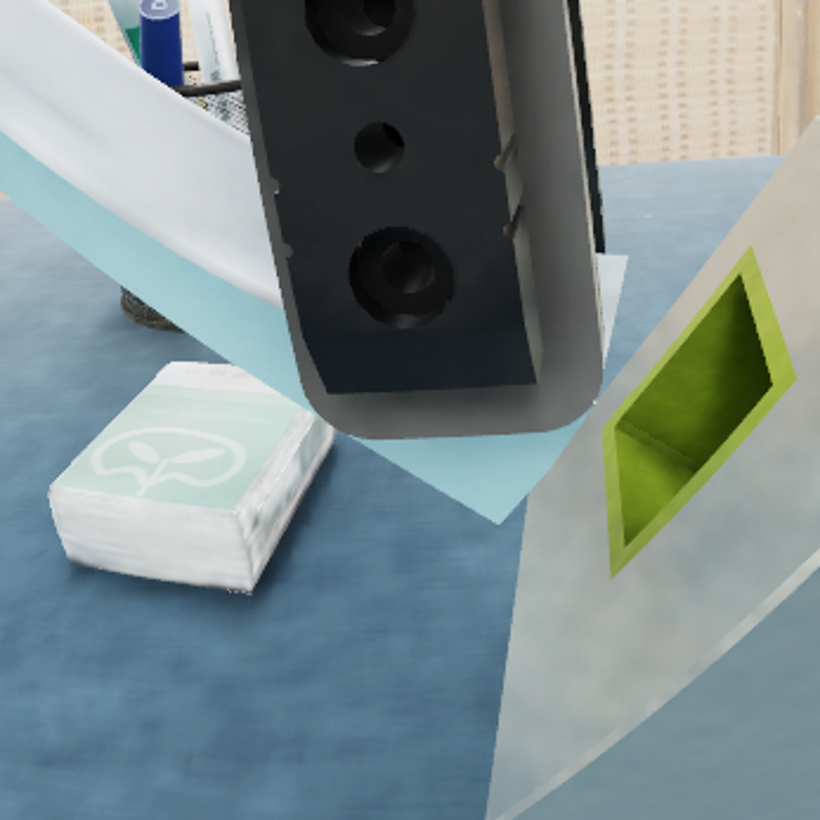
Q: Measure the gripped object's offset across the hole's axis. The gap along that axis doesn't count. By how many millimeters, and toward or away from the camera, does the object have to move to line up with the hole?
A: 4.7 mm away from the camera.
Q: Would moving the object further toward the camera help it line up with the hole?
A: No
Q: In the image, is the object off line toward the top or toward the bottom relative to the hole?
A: Toward the bottom
